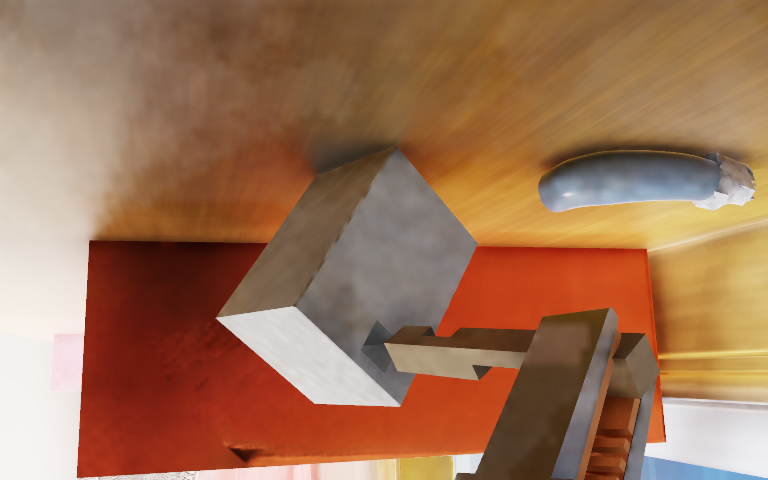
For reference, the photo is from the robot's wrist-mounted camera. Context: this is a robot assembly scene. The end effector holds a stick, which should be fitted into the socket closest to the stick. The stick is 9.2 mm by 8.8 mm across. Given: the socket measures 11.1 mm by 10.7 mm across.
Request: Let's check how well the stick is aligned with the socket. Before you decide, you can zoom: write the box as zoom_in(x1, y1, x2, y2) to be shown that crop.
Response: zoom_in(320, 240, 530, 450)
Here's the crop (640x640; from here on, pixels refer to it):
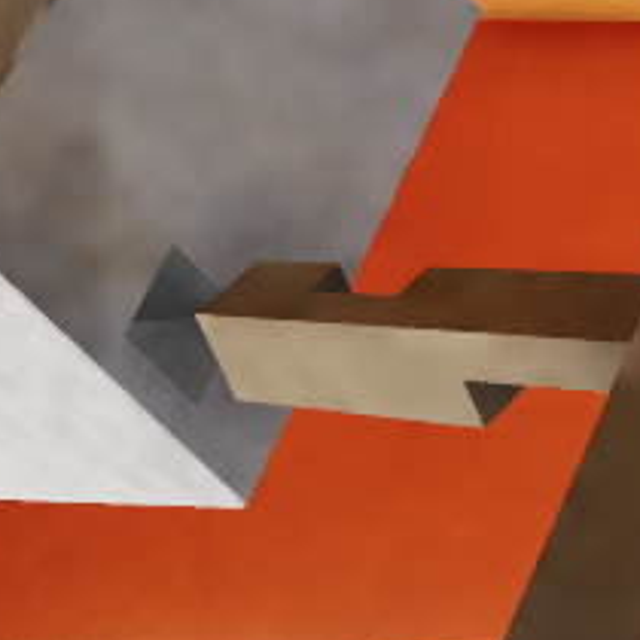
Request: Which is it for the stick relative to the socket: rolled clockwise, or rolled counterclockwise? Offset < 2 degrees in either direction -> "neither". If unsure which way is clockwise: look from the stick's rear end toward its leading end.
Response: Clockwise
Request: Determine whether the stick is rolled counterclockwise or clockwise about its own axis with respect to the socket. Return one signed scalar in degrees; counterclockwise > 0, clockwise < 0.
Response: -20
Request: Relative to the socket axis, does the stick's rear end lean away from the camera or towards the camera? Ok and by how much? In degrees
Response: Towards, 3 degrees
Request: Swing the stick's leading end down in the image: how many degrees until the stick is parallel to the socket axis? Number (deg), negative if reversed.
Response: 5
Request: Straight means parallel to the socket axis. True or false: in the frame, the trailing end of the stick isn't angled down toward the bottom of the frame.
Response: False
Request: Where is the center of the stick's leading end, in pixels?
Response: (247, 329)
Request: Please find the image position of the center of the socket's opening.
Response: (185, 324)
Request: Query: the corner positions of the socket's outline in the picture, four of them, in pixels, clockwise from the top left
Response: (173, 243), (244, 314), (197, 406), (123, 335)
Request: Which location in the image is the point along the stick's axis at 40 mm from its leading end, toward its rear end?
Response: (585, 354)
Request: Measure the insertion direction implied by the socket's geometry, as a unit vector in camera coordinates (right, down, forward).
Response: [-0.67, 0.16, 0.73]
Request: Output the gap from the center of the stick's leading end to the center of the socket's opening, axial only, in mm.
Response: 8.7 mm
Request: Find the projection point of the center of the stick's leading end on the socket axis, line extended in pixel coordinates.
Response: (248, 320)
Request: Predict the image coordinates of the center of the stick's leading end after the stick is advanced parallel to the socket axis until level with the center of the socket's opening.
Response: (184, 333)
